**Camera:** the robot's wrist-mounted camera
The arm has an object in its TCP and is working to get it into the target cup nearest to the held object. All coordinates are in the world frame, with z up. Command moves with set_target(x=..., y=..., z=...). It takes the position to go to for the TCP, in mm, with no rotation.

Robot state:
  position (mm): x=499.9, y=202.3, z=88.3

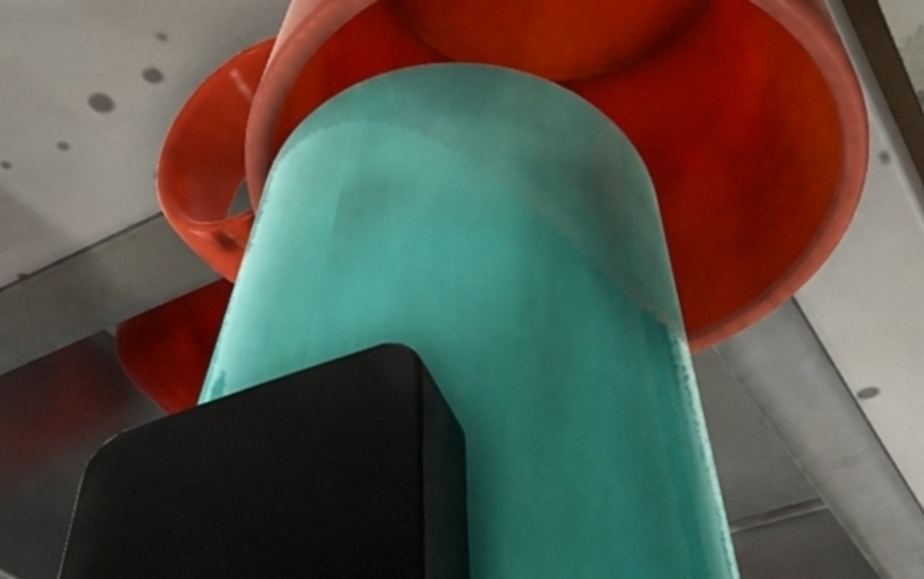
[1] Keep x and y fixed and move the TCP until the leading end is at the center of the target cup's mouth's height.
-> set_target(x=499.9, y=202.3, z=84.5)
